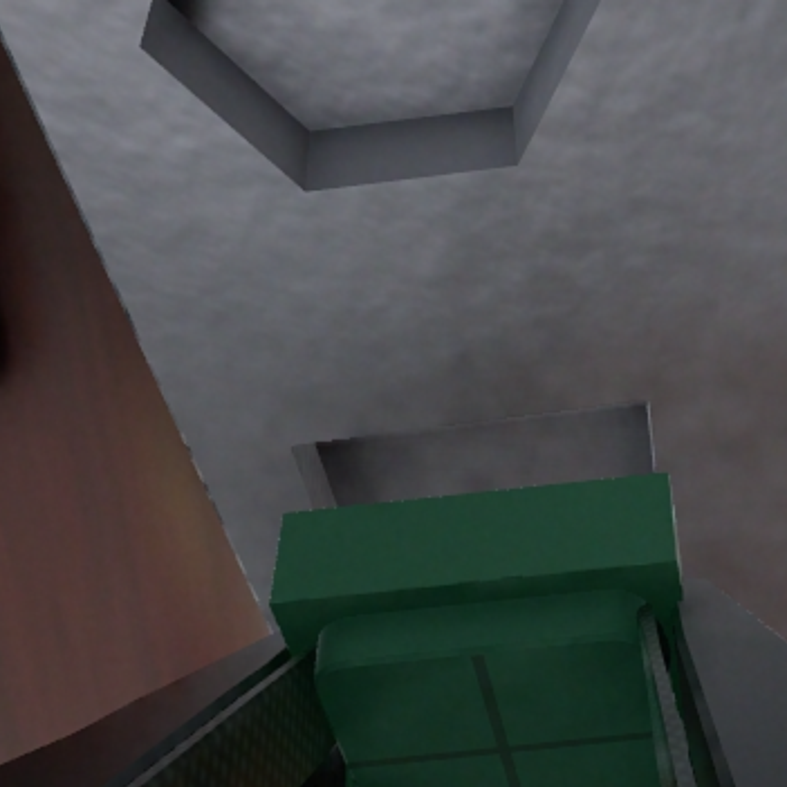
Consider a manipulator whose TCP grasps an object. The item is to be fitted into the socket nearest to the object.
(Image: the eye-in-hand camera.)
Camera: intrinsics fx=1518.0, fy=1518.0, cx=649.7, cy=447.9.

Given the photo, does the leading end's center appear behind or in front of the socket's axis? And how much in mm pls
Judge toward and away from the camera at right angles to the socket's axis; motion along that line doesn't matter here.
20 mm in front
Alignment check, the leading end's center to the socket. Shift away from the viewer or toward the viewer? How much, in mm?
20 mm away
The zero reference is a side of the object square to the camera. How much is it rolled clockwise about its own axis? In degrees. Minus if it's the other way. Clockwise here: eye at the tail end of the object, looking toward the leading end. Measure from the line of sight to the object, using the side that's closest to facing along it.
-10
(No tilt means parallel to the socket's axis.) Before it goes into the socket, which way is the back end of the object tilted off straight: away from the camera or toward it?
The back end is tilted 3° toward the camera.
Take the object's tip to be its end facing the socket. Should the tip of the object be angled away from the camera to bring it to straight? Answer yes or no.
no
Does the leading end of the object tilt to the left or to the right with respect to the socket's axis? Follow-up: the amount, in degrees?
3° right
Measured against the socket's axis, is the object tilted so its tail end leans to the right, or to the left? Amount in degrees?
3° left
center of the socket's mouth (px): [496, 534]
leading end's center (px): [506, 613]
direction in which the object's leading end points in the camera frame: [-0.06, -0.71, 0.71]
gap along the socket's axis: 25 mm
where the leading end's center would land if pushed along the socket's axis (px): [495, 406]
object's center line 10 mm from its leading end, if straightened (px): [511, 711]
